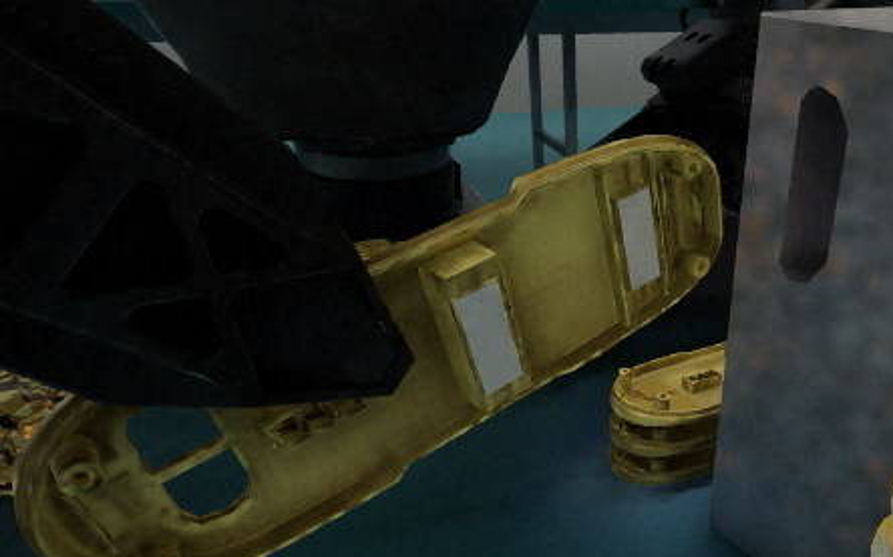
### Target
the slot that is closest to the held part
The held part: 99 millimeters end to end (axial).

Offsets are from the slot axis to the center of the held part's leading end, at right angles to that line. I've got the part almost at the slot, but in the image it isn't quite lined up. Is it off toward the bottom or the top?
top
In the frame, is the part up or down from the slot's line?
It's up from the line in the frame.
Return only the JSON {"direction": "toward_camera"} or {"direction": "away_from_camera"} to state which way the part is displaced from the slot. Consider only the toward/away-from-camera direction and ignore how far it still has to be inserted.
{"direction": "toward_camera"}
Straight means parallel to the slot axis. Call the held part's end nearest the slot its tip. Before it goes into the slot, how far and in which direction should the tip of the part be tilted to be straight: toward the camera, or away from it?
4° away from the camera
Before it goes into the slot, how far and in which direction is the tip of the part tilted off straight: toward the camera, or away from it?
4° toward the camera
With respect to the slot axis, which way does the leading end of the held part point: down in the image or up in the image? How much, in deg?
Up, 11°
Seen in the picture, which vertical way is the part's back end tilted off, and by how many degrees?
Down, 11°
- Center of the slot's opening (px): (812, 192)
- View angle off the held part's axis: 52°
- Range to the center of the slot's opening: 14.7 cm
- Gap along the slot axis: 26 mm
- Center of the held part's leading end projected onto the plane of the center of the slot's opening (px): (814, 175)
